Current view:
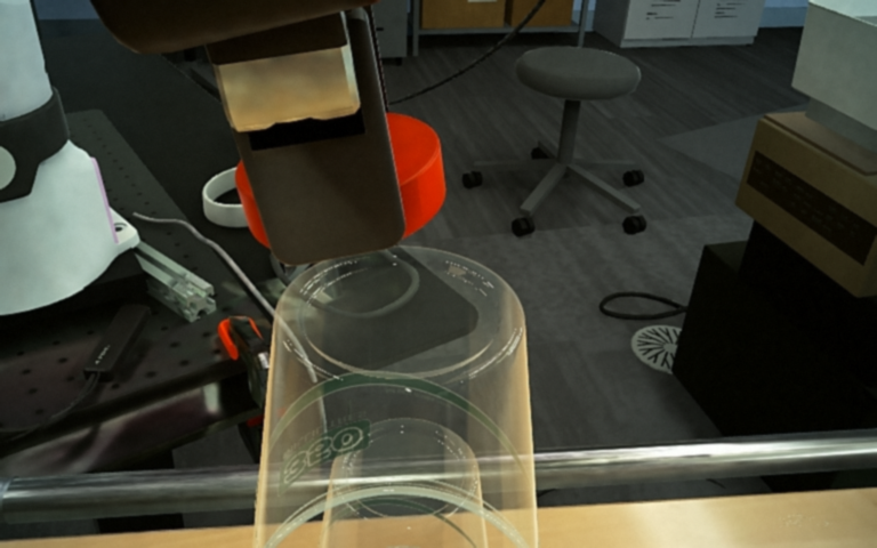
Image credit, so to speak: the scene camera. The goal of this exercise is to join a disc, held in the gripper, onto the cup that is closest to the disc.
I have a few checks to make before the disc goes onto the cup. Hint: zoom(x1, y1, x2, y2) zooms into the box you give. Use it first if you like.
zoom(110, 28, 630, 548)
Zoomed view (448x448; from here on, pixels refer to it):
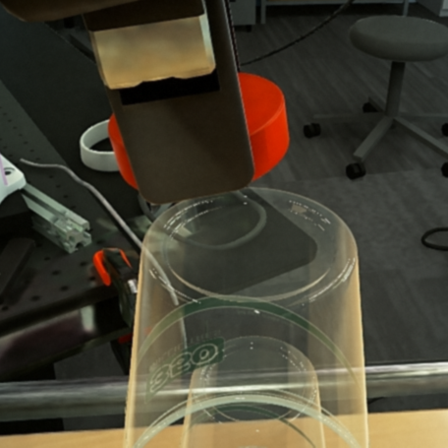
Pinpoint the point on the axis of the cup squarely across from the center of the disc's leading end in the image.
[251, 148]
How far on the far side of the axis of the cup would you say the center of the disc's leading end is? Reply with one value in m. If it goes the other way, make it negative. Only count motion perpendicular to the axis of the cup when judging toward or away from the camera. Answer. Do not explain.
-0.001
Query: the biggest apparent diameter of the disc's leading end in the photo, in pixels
172
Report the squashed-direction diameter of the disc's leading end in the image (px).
83
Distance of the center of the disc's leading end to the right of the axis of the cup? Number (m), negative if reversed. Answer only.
-0.010
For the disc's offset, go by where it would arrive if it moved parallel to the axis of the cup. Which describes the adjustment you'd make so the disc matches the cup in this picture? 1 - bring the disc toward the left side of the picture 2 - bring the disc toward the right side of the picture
2
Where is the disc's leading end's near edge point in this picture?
[202, 197]
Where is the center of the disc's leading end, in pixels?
[204, 150]
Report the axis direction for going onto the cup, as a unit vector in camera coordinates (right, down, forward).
[-0.04, 0.84, 0.54]
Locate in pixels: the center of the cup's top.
[250, 248]
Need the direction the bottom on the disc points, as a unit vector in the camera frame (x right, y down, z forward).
[0.12, 0.81, 0.57]
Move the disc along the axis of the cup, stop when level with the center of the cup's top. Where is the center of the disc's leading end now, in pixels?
[207, 251]
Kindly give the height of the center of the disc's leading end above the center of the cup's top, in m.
0.027
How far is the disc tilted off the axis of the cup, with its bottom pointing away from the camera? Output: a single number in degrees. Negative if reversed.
2
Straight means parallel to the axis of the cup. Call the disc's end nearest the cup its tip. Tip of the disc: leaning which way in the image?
Right
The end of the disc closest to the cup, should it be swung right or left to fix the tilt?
It should be swung left.
